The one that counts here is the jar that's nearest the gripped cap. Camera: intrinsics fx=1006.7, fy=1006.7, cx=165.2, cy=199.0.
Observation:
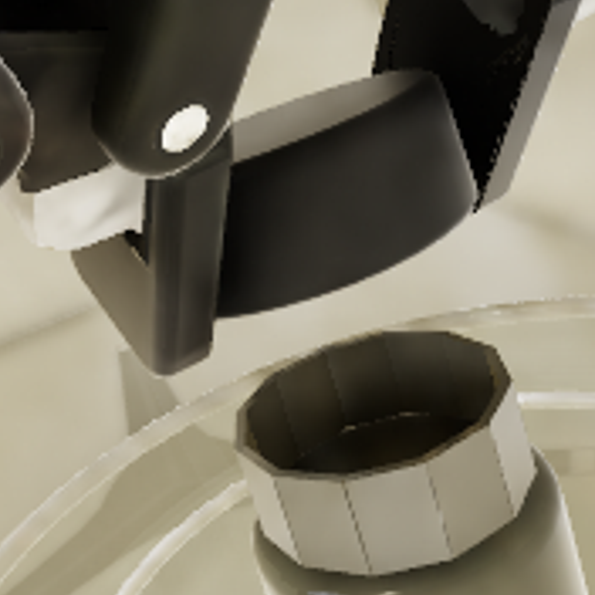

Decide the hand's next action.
Tilt the gripped cap's back end 3° to the right and 6° toward the viewer, pivoting on its leading end. Move the gripped cap 1.1 mm to the right and 1.1 mm toward the viewer. Then guide it straight on.
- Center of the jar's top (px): [366, 397]
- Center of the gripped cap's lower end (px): [313, 251]
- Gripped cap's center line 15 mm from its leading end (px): [273, 141]
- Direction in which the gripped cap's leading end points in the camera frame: [0.36, 0.92, 0.15]
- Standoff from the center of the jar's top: 21.3 mm
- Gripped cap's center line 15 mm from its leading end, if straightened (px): [280, 141]
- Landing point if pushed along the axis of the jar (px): [357, 395]
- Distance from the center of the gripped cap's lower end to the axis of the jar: 1.5 mm
